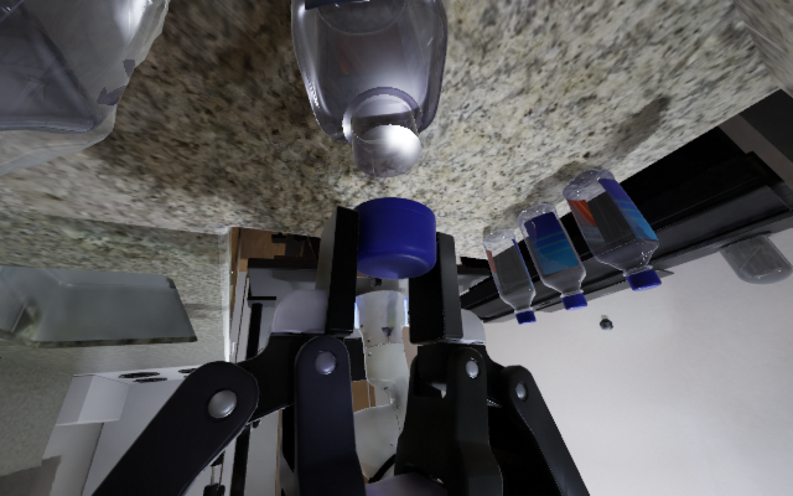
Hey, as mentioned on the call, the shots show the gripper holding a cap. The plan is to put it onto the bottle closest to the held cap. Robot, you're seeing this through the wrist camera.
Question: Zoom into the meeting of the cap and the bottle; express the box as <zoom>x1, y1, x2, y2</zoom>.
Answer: <zoom>250, 70, 490, 310</zoom>
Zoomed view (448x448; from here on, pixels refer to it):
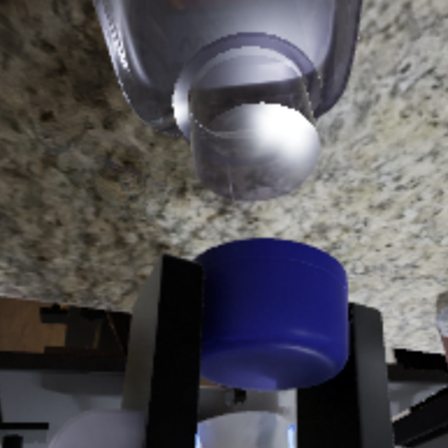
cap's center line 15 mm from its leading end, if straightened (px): (277, 350)
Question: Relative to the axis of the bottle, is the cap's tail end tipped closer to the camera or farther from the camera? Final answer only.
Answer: farther
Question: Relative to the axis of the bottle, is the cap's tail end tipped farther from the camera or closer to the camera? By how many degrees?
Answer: farther, 3.5 degrees
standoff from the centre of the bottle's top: 24 mm
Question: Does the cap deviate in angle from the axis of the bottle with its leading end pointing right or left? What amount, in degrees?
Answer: right, 8.9 degrees
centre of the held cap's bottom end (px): (266, 281)
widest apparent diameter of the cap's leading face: 161 px
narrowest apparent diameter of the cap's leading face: 79 px
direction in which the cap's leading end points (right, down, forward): [0.02, -0.92, 0.39]
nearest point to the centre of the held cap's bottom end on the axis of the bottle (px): (272, 254)
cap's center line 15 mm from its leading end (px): (264, 353)
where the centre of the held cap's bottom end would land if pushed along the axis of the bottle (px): (252, 189)
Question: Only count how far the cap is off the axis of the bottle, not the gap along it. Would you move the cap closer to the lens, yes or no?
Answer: Yes
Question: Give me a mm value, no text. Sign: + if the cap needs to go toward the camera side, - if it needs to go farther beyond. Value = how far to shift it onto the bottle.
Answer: 8
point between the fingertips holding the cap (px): (259, 304)
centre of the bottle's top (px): (256, 157)
